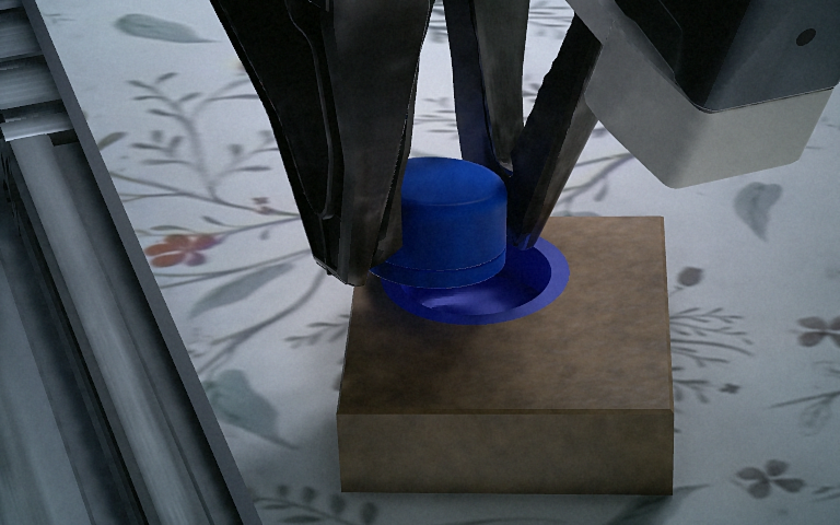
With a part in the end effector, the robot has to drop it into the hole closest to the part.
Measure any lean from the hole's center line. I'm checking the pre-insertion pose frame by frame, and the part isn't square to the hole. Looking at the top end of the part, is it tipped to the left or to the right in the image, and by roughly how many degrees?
To the right, about 4°
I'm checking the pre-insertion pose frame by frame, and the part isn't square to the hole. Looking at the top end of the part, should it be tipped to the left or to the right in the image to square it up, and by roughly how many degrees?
To the left, about 4°
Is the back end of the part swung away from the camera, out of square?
Yes
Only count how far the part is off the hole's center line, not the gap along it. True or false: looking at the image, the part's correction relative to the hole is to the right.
True
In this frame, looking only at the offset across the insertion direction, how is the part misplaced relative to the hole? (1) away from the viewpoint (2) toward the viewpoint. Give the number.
2
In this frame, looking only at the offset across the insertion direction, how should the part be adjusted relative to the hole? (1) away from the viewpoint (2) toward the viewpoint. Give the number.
1
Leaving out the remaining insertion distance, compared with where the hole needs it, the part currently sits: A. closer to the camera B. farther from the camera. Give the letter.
A
